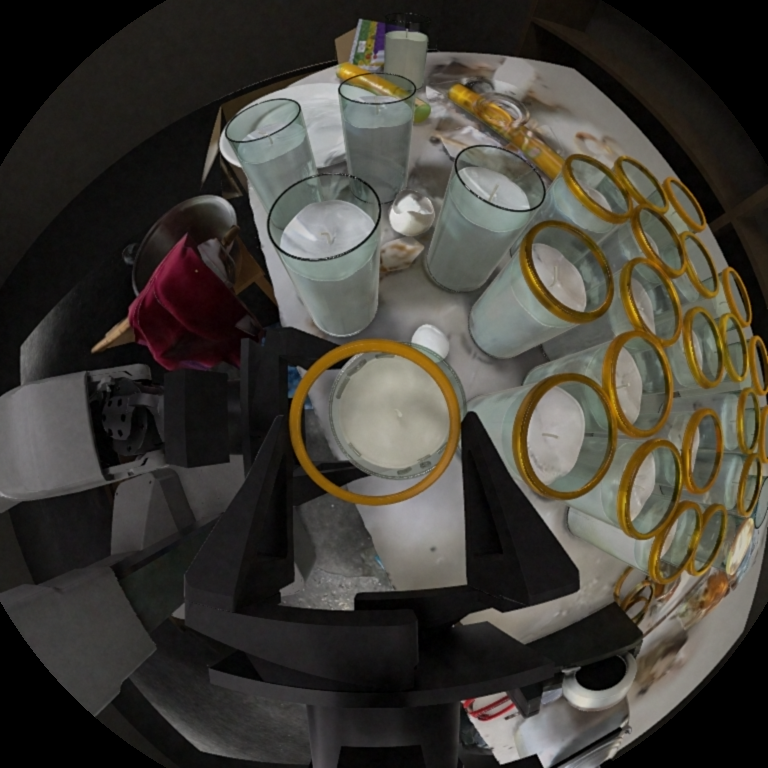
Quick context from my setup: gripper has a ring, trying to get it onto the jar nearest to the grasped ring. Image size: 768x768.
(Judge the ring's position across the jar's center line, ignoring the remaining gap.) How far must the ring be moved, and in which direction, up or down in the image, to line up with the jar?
7 mm up
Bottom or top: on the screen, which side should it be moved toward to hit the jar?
top
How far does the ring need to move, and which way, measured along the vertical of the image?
7 mm toward the top
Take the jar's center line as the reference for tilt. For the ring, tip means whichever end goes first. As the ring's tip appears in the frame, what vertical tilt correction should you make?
Tip tilted down
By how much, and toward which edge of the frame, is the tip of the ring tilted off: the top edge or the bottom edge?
13° toward the top edge
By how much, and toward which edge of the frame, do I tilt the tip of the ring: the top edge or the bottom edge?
13° toward the bottom edge
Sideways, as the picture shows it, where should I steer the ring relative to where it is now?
Further right
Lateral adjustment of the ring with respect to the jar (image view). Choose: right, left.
Right
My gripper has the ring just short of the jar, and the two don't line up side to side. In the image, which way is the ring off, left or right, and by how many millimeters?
Left, 11 mm
